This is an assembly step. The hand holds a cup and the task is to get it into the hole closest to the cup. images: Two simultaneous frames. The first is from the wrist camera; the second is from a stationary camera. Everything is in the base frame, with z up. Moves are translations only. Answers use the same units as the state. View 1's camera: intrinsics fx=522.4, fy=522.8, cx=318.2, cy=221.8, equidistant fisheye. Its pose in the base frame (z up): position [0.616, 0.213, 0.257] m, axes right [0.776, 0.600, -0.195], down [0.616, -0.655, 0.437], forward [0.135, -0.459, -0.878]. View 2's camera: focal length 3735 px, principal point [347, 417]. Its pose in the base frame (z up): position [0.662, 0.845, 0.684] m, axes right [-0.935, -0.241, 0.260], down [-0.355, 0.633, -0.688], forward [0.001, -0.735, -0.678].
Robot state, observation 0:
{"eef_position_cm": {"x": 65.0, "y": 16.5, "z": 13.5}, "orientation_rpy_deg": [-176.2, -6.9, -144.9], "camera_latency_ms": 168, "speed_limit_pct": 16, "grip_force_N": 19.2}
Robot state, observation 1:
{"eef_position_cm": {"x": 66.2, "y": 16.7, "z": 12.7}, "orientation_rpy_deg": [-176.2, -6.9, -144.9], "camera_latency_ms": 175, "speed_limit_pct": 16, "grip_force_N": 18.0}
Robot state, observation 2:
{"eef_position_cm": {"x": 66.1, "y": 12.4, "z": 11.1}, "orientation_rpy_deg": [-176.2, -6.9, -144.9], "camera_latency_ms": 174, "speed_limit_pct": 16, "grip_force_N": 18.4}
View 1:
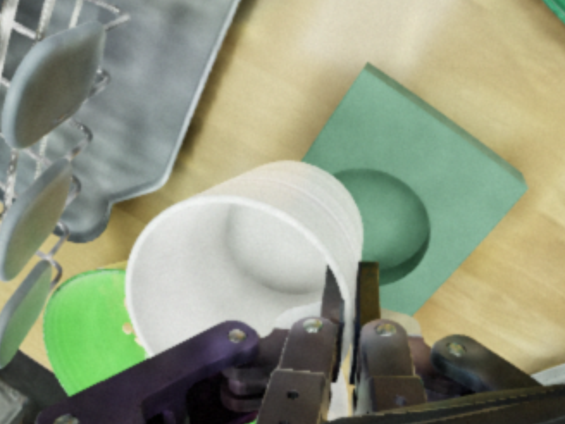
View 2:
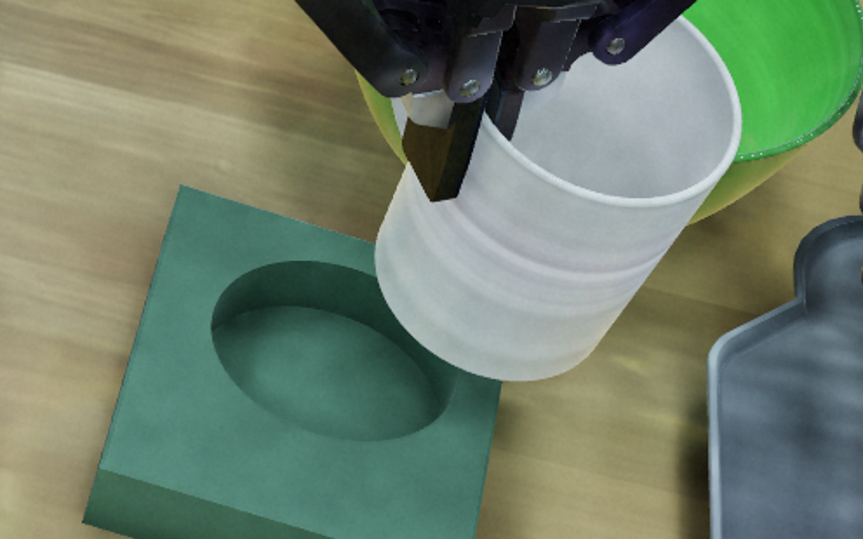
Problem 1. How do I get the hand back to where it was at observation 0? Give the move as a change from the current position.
{"x": -1.1, "y": 4.1, "z": 2.4}

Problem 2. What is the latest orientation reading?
[-176.2, -6.9, -144.9]
